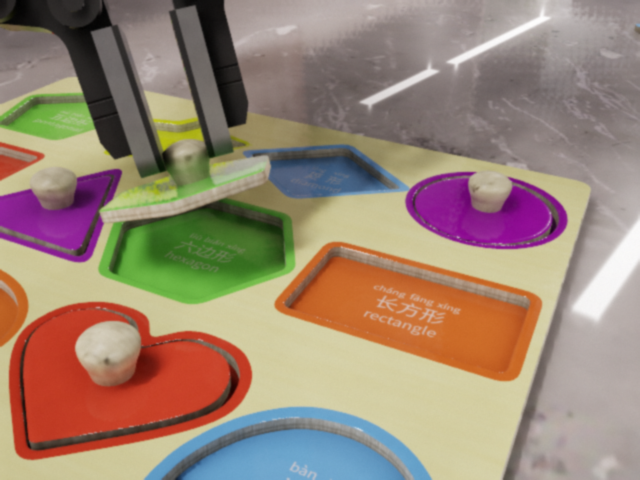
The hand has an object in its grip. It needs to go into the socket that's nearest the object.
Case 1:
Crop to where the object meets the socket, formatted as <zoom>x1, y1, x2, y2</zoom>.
<zoom>100, 40, 410, 350</zoom>
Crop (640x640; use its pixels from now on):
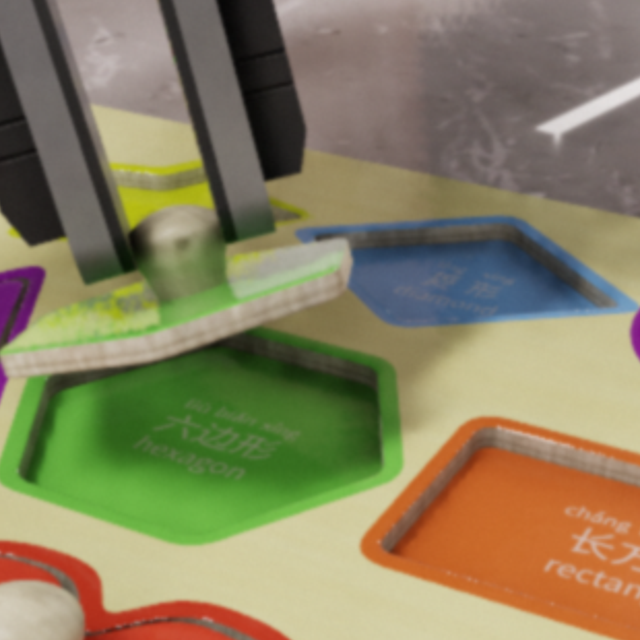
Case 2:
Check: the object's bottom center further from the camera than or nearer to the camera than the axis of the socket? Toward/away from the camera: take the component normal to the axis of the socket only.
Further
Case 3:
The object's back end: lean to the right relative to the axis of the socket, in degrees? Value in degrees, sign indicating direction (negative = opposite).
-12
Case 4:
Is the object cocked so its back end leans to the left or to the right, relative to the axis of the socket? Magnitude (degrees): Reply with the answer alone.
Left, 12 deg
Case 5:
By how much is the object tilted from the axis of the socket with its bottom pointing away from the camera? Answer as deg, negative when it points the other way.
-18
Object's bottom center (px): (189, 317)
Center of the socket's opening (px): (208, 417)
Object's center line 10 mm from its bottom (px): (167, 244)
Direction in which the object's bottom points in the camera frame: [0.24, 0.93, 0.27]
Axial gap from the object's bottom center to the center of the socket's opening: 13.8 mm
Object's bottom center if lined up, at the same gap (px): (202, 328)
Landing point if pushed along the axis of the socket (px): (195, 406)
